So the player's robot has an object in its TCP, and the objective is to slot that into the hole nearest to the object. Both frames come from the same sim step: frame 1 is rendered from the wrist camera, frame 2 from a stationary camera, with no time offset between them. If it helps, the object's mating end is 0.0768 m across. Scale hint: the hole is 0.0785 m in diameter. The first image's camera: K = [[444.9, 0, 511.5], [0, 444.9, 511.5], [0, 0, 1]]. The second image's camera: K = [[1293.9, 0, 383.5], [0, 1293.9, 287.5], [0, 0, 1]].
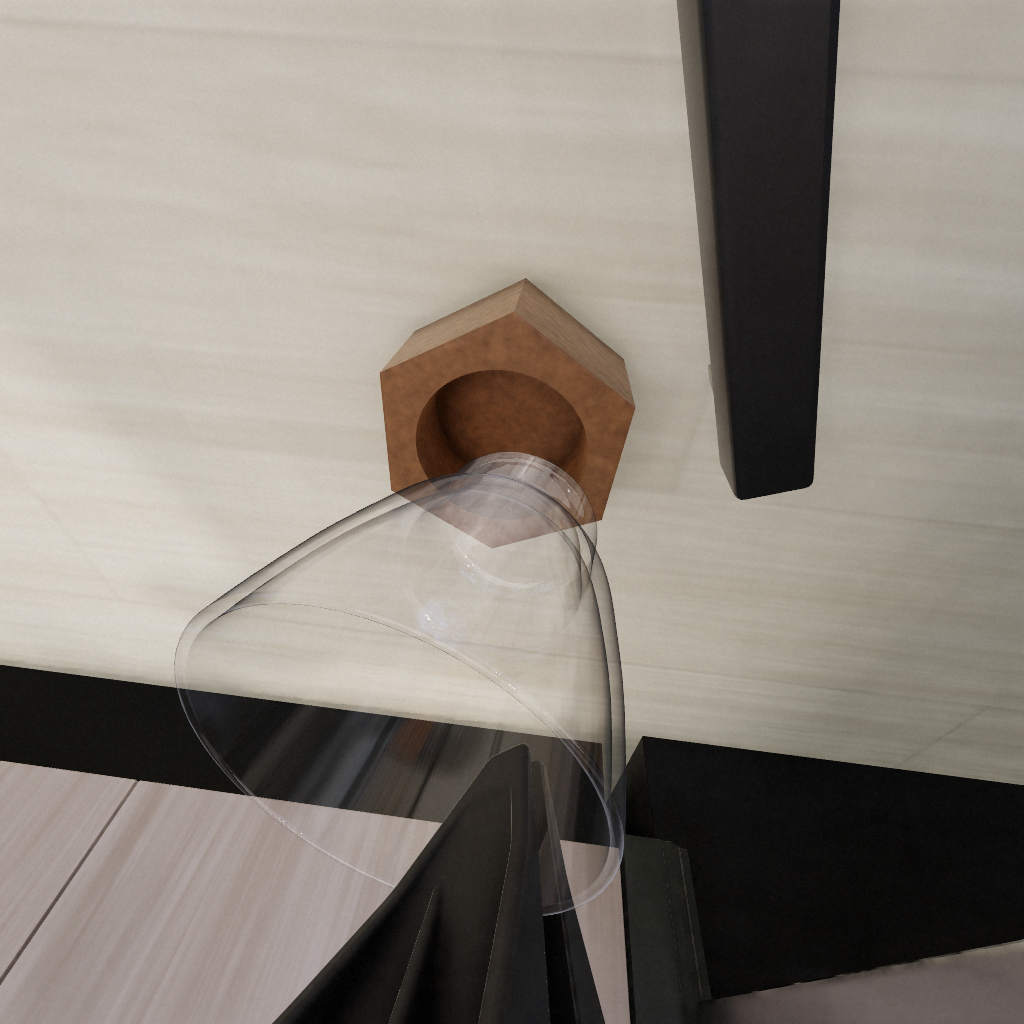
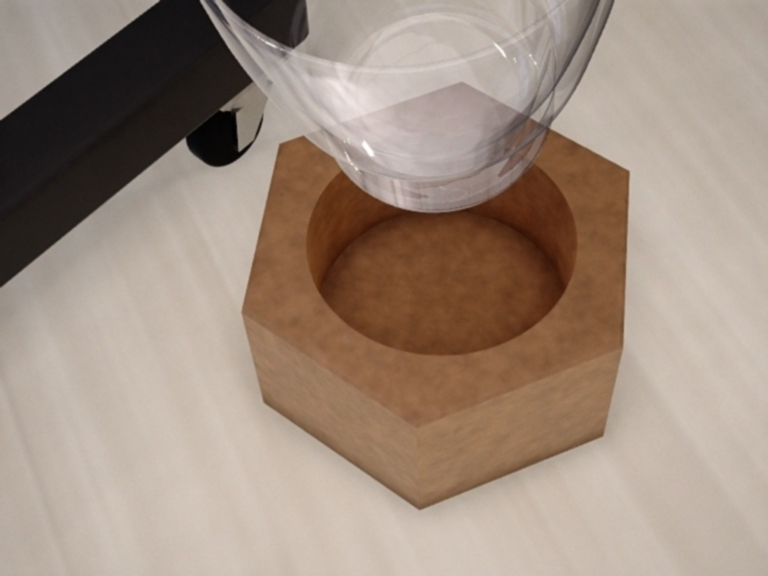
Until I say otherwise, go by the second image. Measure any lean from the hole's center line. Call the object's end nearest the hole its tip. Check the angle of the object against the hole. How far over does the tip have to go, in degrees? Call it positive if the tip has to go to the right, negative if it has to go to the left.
-4°

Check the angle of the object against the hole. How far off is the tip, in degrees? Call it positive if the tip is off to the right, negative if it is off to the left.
+4°

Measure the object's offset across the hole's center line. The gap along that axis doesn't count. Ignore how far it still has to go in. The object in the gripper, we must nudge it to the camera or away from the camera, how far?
To the camera, 13.1 mm.

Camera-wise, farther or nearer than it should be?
Farther

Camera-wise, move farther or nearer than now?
Nearer

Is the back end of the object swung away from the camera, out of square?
No

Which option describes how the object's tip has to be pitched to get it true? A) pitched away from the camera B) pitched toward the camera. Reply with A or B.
B

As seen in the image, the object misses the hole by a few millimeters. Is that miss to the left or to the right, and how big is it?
To the left, 0.7 mm

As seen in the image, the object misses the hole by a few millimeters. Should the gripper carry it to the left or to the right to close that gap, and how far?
To the right, 0.7 mm

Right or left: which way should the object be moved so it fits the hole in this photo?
right
